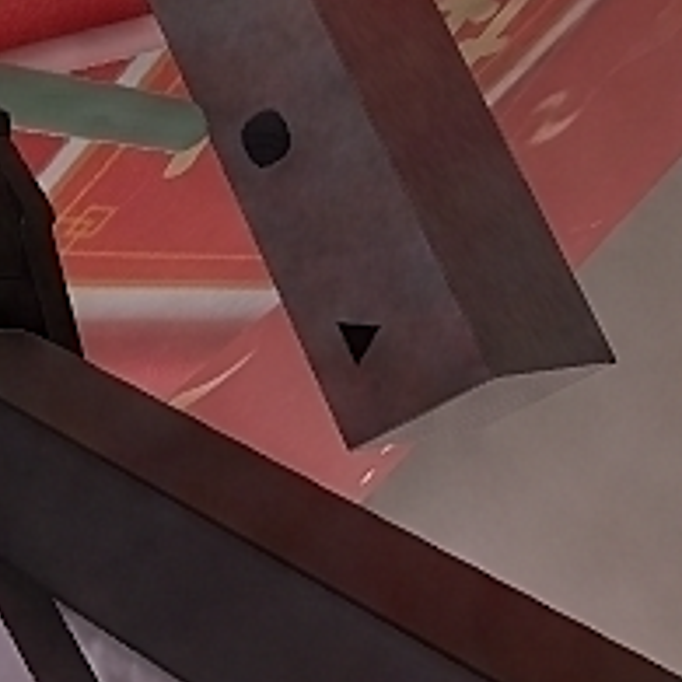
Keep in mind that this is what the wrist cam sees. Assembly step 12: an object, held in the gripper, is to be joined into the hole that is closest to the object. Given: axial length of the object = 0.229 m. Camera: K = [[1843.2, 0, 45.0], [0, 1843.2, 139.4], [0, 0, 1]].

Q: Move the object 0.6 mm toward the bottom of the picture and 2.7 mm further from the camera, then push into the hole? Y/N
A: No. That move goes the wrong way. Tilt the object's back end 3° toward the bottom of the picture, pivoting on its leading end. Shift the object 0.6 mm toward the bottom of the picture and 2.7 mm nearer to the camera. Then slide it straight in.
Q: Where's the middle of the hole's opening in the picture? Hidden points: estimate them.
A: (266, 138)
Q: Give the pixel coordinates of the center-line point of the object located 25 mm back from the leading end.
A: (67, 106)
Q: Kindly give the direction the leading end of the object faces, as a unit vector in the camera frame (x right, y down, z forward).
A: [0.61, 0.09, 0.79]
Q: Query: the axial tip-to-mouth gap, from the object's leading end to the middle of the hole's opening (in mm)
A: 12.3 mm
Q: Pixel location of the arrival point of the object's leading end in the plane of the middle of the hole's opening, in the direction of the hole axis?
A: (248, 132)
